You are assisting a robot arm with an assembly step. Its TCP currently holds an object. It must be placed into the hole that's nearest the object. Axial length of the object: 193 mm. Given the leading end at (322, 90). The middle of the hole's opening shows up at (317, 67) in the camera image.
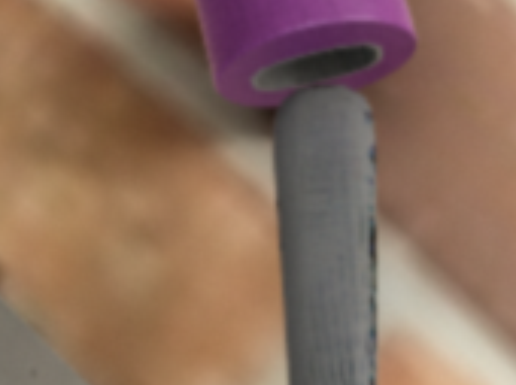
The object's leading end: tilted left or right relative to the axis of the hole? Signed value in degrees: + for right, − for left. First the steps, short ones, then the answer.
Leading end at (322, 90)
30 mm back along its center line: (328, 278)
If it were straight, that would be at (369, 277)
The difference has a component of 39.0 px left
At about 6.92 px/mm, that's 39.0 / 6.92 = 5.6 mm
Its rear end leans asin(5.6 / 30) = 11° that way, so its leading end points right
Final answer: 11
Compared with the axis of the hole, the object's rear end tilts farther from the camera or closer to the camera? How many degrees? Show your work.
If it were straight, the object would be seen about 70° from end-on
It's seen about 62° from end-on
Its rear end leans 70 - 62 = 8° closer to the camera, so its leading end points farther from the camera
Final answer: closer, 8 degrees
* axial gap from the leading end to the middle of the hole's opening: 4.1 mm
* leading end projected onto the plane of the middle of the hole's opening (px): (316, 67)
